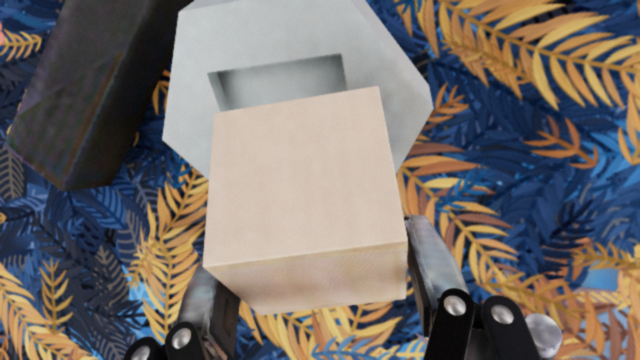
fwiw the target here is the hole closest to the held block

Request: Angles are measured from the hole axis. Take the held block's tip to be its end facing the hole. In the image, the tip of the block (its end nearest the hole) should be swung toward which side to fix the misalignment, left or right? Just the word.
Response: right

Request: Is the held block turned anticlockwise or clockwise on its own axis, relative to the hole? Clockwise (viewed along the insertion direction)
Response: clockwise

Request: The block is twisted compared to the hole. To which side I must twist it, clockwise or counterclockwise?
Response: Counterclockwise

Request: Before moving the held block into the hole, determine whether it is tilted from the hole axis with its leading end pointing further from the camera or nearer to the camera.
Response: nearer

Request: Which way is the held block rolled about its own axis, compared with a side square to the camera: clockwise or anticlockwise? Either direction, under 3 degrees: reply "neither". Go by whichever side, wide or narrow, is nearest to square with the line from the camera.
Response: anticlockwise

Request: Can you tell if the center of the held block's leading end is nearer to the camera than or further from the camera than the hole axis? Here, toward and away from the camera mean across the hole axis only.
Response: nearer

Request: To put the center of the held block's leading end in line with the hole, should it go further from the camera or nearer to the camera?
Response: further
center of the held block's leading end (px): (309, 147)
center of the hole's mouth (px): (288, 125)
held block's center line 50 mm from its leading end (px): (318, 263)
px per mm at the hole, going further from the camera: 1.8
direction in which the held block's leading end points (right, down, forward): [-0.07, -0.85, 0.52]
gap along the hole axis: 26 mm
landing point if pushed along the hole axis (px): (317, 117)
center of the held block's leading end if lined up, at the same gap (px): (277, 155)
